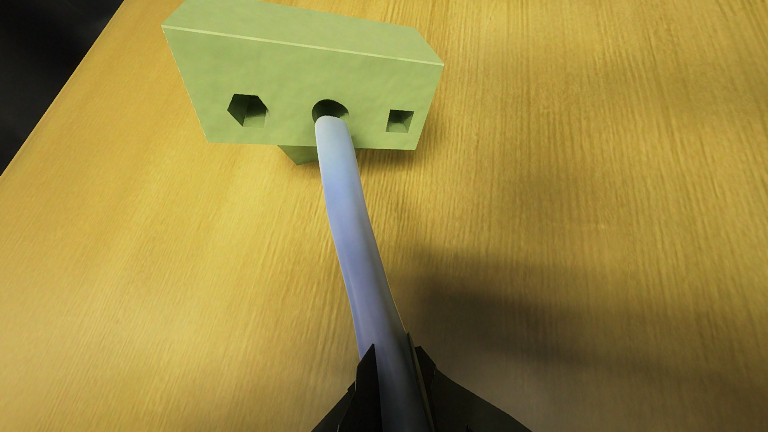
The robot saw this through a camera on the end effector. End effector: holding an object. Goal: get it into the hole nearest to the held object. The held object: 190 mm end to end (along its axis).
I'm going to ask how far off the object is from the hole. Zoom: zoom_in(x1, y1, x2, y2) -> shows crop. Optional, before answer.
zoom_in(250, 60, 430, 240)
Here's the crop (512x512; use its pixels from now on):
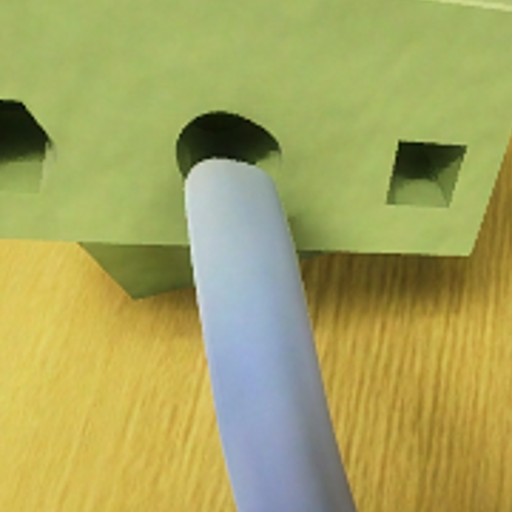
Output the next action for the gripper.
Tilt the object's tail end 4 deg to the left and 6 deg nearer to the camera, pivoting on its leading end. Shift the object 0.9 mm to the right and 2.3 mm further from the camera. Then push it straight in.
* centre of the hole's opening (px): (228, 162)
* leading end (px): (226, 187)
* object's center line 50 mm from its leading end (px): (291, 463)
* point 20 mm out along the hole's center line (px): (237, 236)
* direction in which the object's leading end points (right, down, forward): [-0.26, -0.83, 0.50]
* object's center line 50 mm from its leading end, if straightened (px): (256, 442)
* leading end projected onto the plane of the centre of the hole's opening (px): (221, 150)
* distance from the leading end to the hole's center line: 2.5 mm
